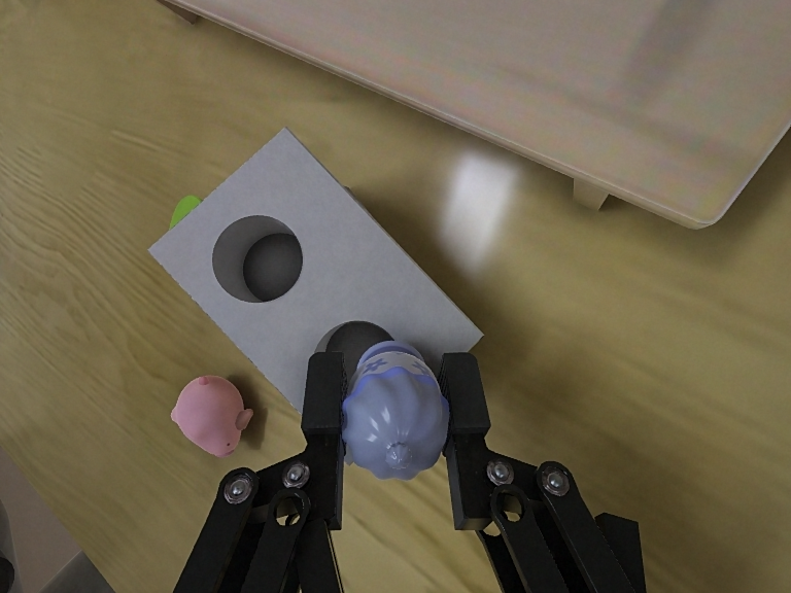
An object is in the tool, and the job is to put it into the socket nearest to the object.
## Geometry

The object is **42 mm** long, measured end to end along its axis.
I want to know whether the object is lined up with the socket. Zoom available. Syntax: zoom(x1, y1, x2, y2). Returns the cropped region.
zoom(240, 280, 470, 510)
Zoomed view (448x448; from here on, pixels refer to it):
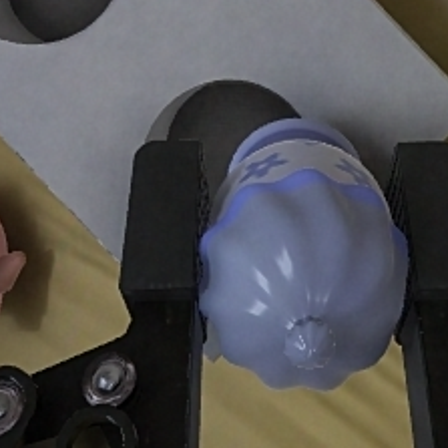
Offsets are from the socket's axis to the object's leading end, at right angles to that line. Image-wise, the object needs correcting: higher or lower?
Higher
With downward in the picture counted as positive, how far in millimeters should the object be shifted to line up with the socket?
-1.7 mm
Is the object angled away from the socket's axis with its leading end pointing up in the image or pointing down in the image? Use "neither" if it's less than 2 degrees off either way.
Up
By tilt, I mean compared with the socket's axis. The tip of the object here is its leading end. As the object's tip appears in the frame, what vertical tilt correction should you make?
Tip tilted down
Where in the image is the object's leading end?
(295, 182)
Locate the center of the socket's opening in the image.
(229, 167)
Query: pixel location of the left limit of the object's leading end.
(227, 183)
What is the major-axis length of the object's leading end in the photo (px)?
137 px
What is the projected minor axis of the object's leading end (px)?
128 px
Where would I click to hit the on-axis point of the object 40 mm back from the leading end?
(309, 343)
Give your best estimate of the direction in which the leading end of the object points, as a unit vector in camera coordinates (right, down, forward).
[-0.04, -0.18, 0.98]
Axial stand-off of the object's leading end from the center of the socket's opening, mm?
Unclear when looking along the axis: roughly 0 to 8 mm. A look from the side would help.
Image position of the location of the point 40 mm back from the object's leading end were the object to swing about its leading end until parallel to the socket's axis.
(303, 247)
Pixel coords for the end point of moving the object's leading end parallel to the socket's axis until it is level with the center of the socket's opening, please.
(295, 178)
